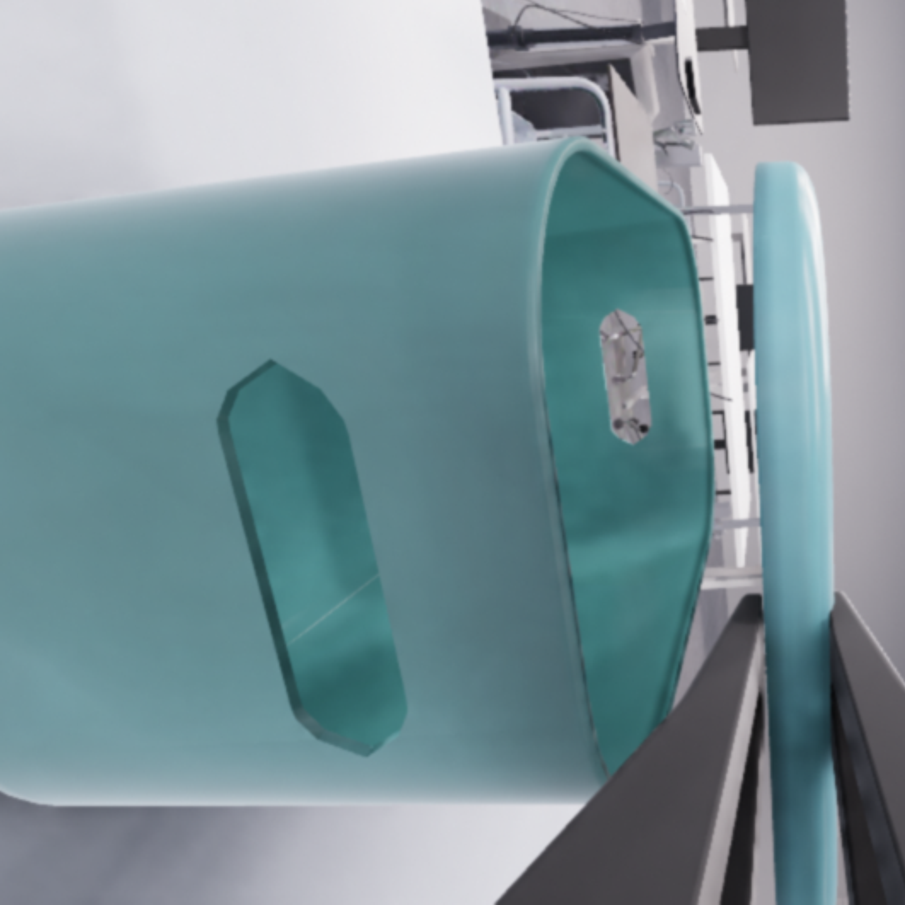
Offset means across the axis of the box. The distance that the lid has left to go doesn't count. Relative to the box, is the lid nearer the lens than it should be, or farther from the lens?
Nearer
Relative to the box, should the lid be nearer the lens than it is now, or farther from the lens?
Farther
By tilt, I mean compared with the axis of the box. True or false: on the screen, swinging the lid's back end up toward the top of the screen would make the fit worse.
False
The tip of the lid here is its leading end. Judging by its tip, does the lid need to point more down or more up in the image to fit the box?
down
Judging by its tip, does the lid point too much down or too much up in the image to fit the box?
up
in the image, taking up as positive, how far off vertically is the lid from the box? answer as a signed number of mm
-18.1 mm
